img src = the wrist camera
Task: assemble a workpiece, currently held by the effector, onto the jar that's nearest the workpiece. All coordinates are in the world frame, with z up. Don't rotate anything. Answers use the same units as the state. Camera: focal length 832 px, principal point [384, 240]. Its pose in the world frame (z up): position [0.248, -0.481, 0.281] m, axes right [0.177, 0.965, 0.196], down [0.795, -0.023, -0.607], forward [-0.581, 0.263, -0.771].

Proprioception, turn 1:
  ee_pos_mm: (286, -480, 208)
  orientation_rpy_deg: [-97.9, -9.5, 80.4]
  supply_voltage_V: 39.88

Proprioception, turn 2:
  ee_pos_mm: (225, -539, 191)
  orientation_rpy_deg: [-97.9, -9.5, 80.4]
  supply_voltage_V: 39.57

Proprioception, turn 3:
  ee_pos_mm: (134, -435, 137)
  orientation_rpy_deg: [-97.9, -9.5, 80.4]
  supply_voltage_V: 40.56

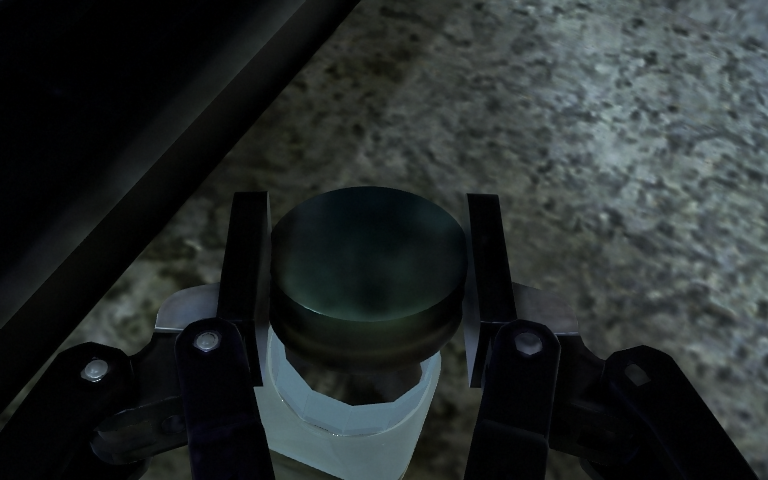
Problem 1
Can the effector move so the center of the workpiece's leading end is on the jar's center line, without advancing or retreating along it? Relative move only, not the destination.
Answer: (3, 0, 0)
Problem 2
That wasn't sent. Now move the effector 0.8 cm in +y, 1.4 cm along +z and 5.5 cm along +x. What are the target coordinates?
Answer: (189, -427, 151)
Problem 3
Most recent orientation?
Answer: [-97.9, -9.5, 80.4]
